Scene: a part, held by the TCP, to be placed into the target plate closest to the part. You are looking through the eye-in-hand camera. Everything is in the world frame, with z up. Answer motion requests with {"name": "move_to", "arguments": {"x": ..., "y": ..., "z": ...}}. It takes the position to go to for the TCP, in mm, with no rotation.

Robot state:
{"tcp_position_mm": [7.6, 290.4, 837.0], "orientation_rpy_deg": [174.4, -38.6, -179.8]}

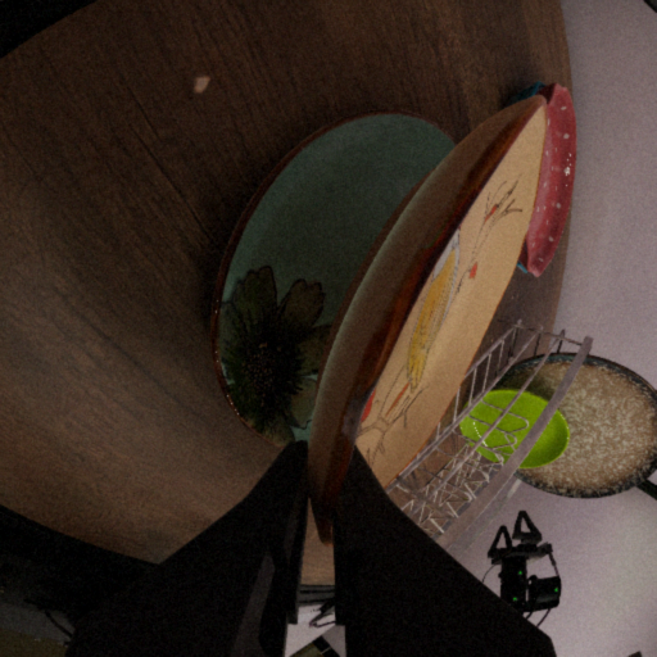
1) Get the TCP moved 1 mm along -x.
{"name": "move_to", "arguments": {"x": 6.6, "y": 290.4, "z": 837.0}}
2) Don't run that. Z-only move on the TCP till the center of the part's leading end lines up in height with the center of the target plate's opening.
{"name": "move_to", "arguments": {"x": 7.6, "y": 290.4, "z": 805.6}}
